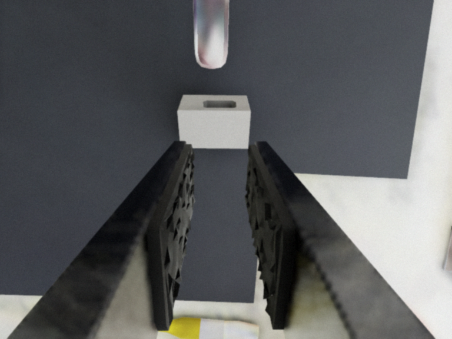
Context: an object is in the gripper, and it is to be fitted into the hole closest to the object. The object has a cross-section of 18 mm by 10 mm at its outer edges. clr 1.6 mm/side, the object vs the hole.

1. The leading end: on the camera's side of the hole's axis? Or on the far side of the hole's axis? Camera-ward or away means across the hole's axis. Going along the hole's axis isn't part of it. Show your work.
Leading end at [211, 67], hole at [219, 104]
Gap along the axis ≈ 22.8 mm
Pushed straight in, it lands at [211, 105]
Its miss has a component of 1.8 px towards the camera
Scale that way ≈ 0.56 px/mm
Offset = 1.8 / 0.56 = 3.2 mm
Answer: Camera's side

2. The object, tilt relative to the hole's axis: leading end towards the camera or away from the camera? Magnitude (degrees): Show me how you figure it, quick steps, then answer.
If it were straight, the object would be seen about 77° from end-on
It's seen about 78° from end-on
Its back end leans 78 - 77 = 1° away from the camera, so its leading end points towards the camera
Answer: 1° towards

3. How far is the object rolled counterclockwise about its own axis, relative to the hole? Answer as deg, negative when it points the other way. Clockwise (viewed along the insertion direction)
-3

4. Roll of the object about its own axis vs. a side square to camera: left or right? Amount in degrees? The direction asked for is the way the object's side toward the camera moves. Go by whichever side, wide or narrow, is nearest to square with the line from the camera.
4° left
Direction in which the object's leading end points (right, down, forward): [-0.03, 0.84, 0.54]
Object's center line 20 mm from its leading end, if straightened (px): [211, 28]
